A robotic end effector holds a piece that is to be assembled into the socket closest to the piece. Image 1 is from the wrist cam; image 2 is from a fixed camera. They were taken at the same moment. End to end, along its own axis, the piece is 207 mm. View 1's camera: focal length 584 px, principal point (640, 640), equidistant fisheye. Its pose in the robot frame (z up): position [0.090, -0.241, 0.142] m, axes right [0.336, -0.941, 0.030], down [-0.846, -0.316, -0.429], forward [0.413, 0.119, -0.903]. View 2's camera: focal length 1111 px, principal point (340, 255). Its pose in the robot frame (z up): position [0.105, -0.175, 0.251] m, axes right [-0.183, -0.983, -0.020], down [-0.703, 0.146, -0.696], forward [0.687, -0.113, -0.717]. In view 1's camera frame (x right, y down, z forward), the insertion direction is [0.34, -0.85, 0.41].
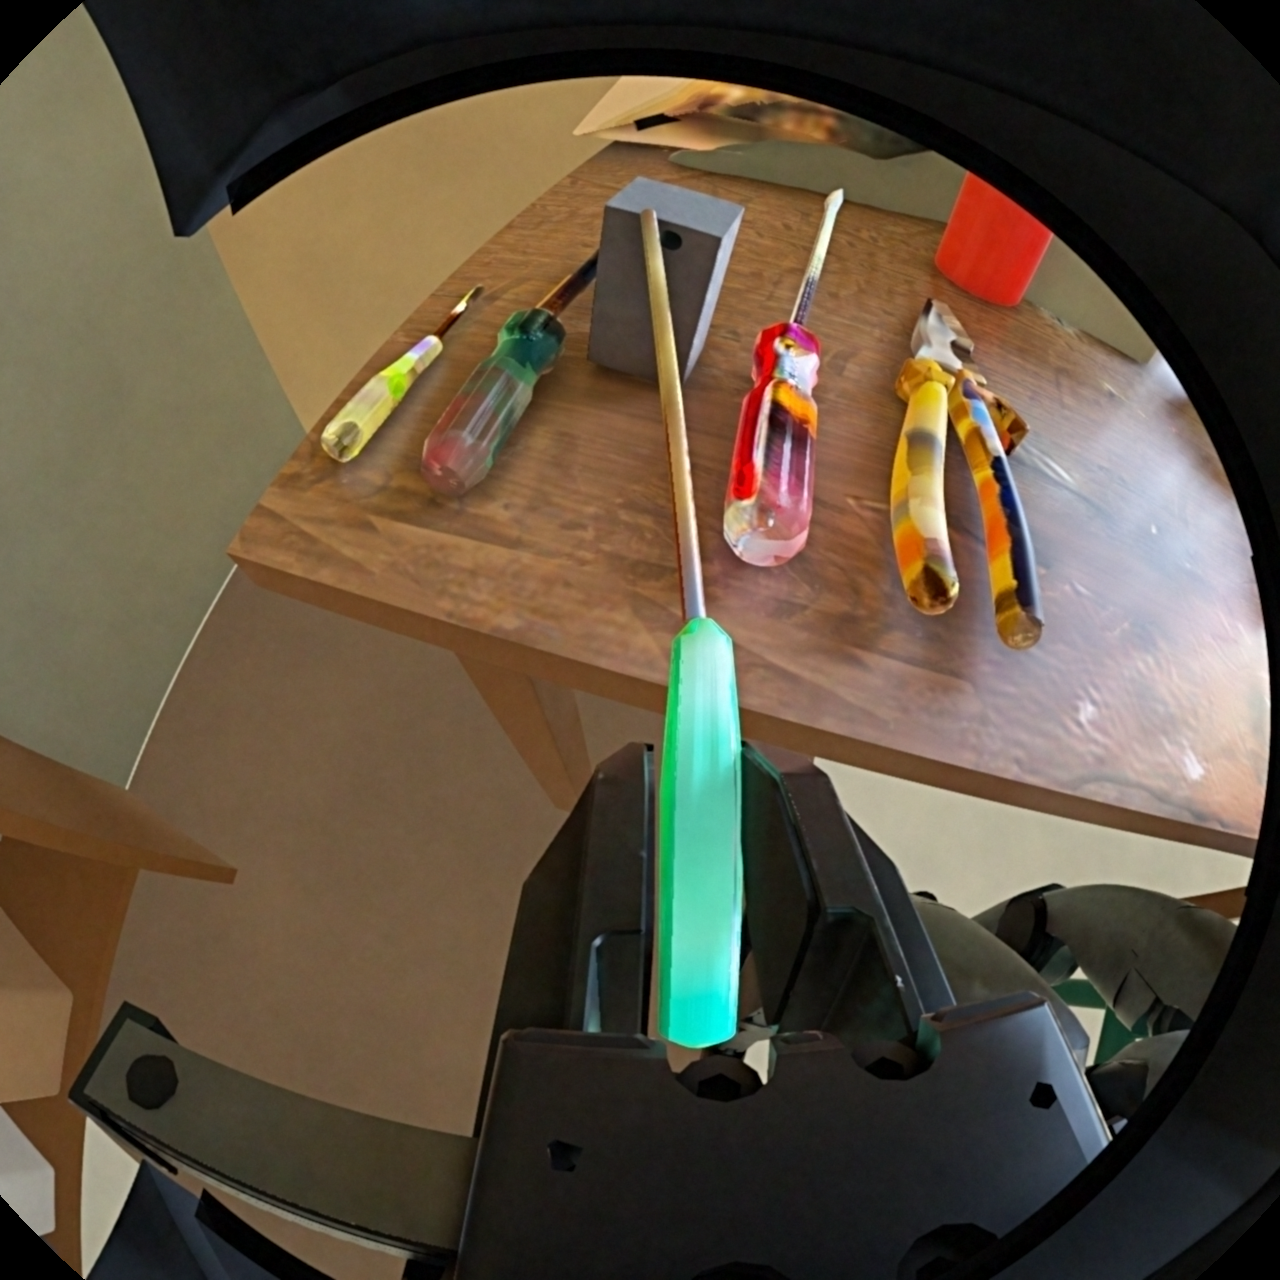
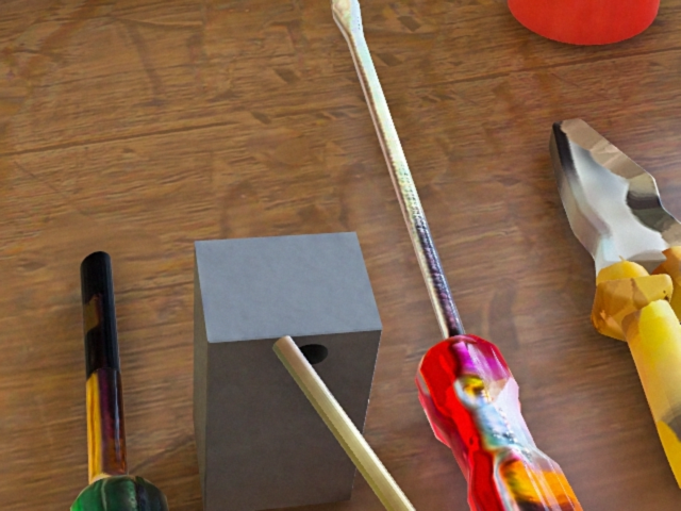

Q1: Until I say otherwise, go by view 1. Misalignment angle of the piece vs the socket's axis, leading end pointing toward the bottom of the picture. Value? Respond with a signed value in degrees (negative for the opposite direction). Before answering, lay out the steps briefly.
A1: Leading end at (648, 213)
50 mm back along its center line: (651, 319)
If it were straight, that would be at (579, 285)
The difference has a component of 31.5 px toward the bottom of the picture
At about 3.36 px/mm, that's 31.5 / 3.36 = 9.4 mm
Its tail end leans asin(9.4 / 50) = 11° that way, so its leading end points toward the top of the picture
So: -11
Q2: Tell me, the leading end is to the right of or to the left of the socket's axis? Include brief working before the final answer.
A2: Leading end at (648, 213), socket at (670, 240)
Gap along the axis ≈ 3.1 mm
Pushed straight in, it lands at (651, 210)
Its miss has a component of 19.7 px left
Scale that way ≈ 3.15 px/mm
Offset = 19.7 / 3.15 = 6.3 mm
So: Left
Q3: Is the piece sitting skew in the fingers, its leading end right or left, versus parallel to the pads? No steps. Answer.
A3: Left
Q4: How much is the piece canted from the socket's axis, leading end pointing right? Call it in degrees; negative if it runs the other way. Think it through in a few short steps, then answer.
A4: Leading end at (648, 213)
50 mm back along its center line: (651, 319)
If it were straight, that would be at (579, 285)
The difference has a component of 66.3 px right
At about 3.9 px/mm, that's 66.3 / 3.9 = 17.0 mm
Its tail end leans asin(17.0 / 50) = 20° that way, so its leading end points left
So: -20
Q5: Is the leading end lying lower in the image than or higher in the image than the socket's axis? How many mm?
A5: 9.9 mm higher
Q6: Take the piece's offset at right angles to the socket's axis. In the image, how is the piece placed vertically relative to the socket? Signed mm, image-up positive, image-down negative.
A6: +9.9 mm
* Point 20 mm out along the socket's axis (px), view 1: (649, 265)
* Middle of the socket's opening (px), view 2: (310, 354)
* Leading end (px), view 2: (280, 341)
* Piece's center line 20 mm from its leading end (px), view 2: (328, 415)
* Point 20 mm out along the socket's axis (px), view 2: (326, 427)
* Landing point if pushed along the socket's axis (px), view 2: (278, 330)
